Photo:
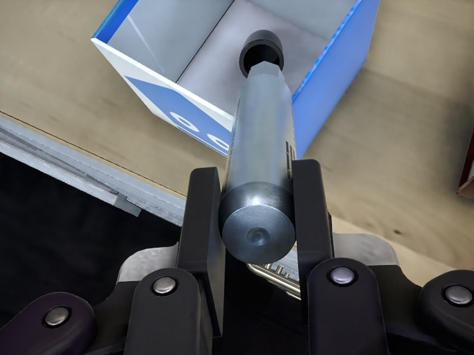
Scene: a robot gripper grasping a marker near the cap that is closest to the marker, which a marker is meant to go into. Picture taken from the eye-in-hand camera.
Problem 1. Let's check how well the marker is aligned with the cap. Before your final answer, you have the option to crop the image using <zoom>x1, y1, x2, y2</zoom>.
<zoom>220, 10, 340, 130</zoom>
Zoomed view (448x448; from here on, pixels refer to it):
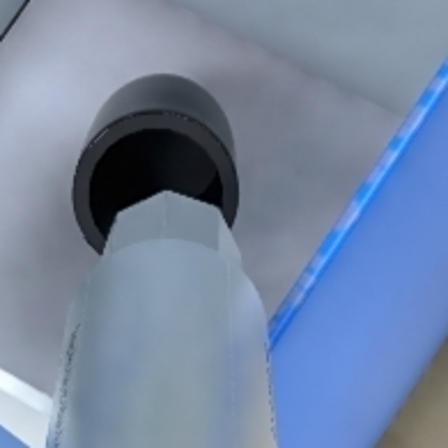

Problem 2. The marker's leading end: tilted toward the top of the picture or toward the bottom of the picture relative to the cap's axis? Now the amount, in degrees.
4 deg up

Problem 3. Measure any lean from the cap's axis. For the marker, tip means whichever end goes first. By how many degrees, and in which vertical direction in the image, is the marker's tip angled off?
4° up

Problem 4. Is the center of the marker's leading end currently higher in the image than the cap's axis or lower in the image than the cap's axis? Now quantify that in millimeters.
1 mm higher

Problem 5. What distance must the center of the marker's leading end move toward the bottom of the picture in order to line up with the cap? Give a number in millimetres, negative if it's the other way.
1

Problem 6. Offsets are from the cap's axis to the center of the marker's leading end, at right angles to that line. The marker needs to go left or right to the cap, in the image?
Left

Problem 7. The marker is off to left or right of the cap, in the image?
Right
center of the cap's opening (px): [155, 196]
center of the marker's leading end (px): [170, 259]
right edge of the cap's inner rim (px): [223, 197]
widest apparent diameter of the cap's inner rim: 136 px
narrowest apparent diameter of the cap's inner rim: 133 px
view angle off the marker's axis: 18 deg

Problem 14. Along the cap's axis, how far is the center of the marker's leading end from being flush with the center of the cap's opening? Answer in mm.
Unclear from nearly end-on: roughly 32 to 60 mm. A side view would help.
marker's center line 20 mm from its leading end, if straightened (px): [166, 306]
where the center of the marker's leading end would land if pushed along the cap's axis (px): [176, 192]
